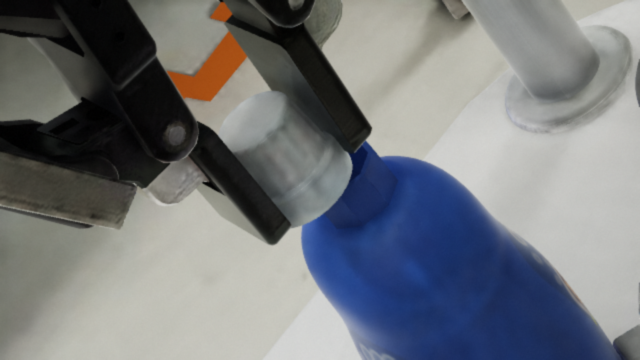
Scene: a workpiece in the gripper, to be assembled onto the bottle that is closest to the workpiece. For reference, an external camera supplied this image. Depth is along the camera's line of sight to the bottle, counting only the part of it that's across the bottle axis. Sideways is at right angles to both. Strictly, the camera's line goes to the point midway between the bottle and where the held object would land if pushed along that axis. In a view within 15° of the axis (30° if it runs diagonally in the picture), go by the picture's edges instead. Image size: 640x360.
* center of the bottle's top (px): (337, 167)
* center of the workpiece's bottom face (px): (307, 188)
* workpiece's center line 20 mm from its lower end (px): (259, 131)
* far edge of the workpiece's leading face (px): (288, 165)
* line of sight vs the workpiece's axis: 55.6°
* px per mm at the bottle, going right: 4.3
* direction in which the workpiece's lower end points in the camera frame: [0.52, 0.64, 0.57]
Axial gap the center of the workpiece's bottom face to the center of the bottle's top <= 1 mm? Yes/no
no
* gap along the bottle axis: 5.0 mm
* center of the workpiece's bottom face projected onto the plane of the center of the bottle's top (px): (318, 202)
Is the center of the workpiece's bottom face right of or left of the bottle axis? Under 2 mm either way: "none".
left
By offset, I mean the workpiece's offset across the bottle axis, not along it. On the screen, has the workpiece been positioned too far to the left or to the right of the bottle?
It has been positioned too far to the left.
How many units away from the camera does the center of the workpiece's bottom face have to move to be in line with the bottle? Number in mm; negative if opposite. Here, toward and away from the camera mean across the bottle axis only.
6.1
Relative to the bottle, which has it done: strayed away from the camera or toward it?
toward
